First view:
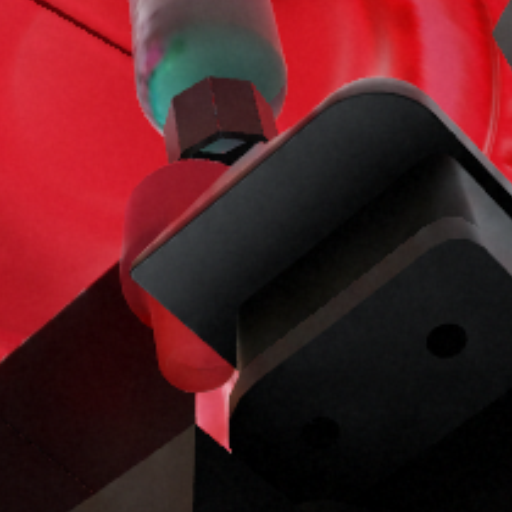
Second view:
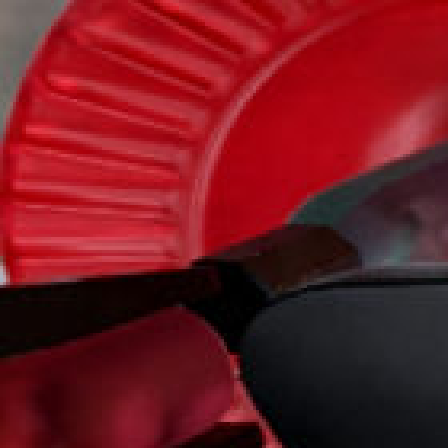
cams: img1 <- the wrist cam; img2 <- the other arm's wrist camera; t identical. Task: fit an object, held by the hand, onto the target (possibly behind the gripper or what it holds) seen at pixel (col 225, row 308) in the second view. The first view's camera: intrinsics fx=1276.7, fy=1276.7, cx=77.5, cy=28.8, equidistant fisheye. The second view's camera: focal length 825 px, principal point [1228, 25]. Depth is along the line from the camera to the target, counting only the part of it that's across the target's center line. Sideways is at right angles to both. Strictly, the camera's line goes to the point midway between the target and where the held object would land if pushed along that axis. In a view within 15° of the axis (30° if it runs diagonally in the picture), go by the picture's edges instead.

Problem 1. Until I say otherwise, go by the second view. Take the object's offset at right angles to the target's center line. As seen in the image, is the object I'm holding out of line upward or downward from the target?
downward
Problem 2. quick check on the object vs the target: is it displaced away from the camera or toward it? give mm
away from the camera, 3 mm
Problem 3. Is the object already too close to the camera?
No
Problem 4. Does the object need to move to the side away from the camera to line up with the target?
No
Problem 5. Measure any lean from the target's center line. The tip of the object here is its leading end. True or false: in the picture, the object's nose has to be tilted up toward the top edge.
True
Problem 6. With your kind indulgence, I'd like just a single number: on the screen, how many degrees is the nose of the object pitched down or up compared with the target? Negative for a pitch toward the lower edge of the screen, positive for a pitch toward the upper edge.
-7°
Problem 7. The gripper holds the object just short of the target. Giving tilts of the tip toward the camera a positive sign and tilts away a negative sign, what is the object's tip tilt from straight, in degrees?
+10°
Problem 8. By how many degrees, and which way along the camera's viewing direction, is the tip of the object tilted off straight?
10° toward the camera
